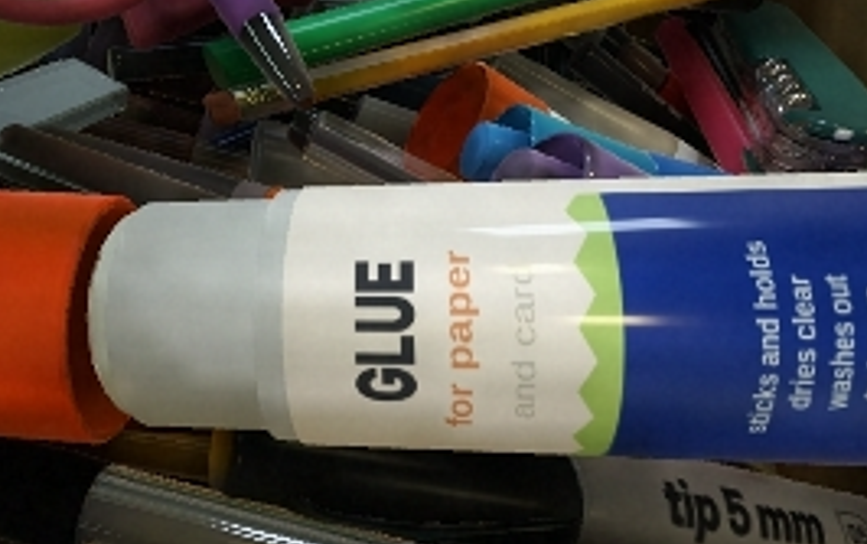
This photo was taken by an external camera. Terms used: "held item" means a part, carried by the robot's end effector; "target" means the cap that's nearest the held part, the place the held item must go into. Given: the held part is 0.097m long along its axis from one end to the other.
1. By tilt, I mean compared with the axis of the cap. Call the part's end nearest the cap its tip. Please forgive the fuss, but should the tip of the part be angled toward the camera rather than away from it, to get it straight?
Yes

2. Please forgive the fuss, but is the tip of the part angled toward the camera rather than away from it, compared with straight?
No

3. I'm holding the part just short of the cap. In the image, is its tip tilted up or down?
Down

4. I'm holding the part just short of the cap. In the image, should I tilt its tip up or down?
Up

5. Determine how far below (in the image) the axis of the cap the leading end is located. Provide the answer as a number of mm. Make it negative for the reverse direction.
-0.6

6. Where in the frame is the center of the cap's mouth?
(119, 316)

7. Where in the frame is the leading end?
(135, 311)

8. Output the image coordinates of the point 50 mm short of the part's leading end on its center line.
(611, 301)

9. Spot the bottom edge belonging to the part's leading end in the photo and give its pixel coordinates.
(132, 414)

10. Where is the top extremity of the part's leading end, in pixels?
(138, 213)

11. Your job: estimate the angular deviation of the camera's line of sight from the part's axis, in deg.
62°

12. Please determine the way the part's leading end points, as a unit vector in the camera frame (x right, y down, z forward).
[-0.98, 0.04, 0.19]

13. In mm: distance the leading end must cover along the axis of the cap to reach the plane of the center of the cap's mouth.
2.4 mm

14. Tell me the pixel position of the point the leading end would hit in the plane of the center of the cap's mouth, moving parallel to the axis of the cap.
(114, 311)

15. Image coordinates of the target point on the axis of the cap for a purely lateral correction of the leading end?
(139, 317)
